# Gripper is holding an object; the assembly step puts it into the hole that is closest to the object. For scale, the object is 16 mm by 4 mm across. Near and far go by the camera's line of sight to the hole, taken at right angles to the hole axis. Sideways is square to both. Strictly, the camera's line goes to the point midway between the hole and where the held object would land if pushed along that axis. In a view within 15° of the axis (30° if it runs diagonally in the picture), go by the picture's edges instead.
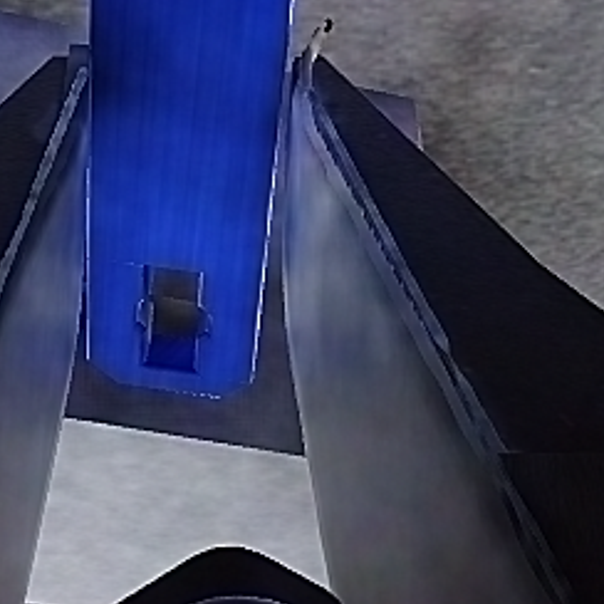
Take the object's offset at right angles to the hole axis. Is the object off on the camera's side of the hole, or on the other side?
the camera's side
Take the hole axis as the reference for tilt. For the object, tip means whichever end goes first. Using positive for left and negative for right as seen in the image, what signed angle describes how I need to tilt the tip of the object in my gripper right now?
14°
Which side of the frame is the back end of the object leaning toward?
Left
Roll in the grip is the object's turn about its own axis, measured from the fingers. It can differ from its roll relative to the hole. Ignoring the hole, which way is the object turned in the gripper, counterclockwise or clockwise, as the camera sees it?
It's turned clockwise in the gripper.
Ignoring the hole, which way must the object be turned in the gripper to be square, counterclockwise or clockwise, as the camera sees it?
It must be turned counterclockwise in the gripper.
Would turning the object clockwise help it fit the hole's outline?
No.
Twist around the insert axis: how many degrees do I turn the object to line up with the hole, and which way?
8°, counterclockwise
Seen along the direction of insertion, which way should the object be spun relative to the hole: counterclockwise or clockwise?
It should be spun counterclockwise.
